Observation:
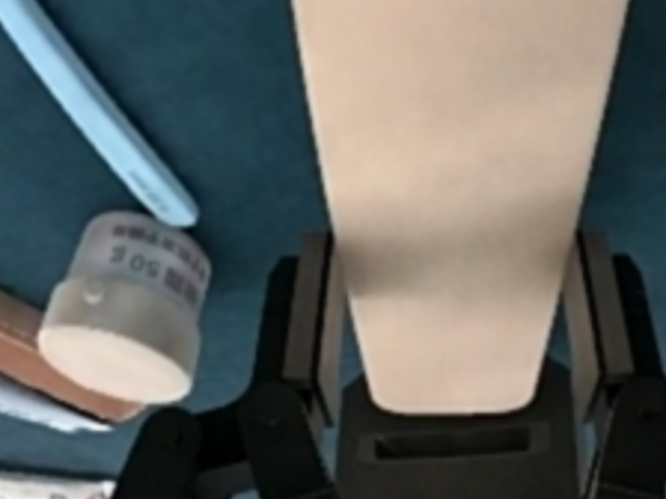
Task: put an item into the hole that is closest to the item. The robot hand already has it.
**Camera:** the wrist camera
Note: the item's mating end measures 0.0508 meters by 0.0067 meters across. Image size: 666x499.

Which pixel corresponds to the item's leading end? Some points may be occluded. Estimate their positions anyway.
(452, 405)
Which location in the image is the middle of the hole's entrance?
(450, 444)
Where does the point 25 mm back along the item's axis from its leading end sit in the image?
(452, 375)
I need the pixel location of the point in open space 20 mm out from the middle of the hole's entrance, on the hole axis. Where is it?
(433, 423)
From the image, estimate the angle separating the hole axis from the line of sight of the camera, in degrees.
24.9
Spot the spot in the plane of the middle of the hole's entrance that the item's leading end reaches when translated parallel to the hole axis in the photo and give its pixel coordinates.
(458, 413)
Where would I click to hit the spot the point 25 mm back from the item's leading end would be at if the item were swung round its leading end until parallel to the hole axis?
(430, 374)
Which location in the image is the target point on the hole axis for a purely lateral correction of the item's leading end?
(444, 437)
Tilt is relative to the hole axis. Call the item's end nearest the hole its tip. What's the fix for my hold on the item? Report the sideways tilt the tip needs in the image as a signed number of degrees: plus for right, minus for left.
15.3°
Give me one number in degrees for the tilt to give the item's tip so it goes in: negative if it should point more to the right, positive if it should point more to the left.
-15.3°
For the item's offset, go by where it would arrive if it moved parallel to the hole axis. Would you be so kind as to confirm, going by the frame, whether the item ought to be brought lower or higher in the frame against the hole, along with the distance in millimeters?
Lower, 11.2 mm
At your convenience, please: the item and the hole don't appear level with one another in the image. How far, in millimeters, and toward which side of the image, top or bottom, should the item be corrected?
Toward the bottom, 11.2 mm
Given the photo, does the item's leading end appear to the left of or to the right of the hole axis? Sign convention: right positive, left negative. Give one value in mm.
2.1
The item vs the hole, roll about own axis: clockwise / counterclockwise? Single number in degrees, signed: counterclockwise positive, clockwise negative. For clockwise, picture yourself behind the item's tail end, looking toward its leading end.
2.3
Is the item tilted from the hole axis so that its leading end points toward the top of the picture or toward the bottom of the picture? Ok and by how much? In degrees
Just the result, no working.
1.0° up
